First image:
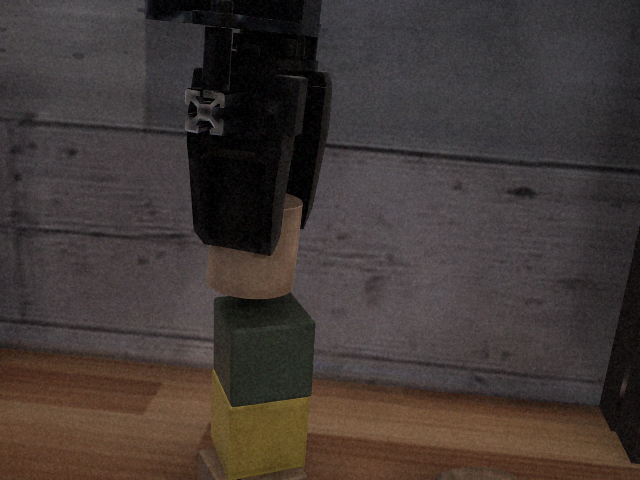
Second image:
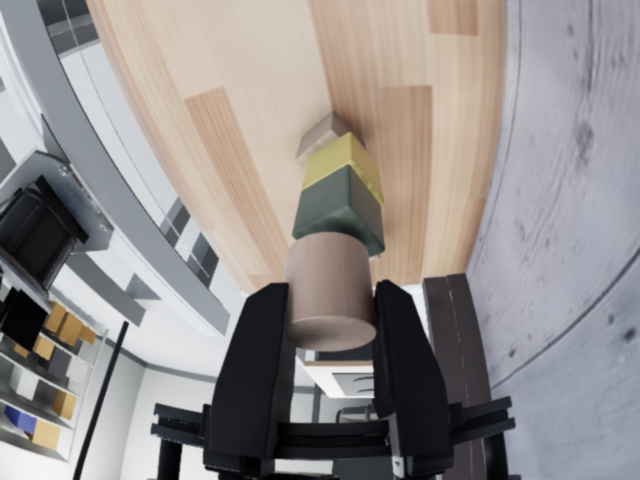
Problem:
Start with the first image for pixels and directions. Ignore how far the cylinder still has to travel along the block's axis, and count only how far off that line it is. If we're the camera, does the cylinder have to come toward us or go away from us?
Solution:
away from us

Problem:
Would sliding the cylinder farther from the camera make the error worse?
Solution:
No

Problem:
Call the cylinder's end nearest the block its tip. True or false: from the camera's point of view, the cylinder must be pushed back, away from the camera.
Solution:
True

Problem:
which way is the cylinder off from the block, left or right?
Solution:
left

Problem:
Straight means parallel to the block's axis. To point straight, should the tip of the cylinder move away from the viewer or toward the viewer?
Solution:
away

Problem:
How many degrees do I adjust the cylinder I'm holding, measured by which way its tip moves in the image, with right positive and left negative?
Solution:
3°
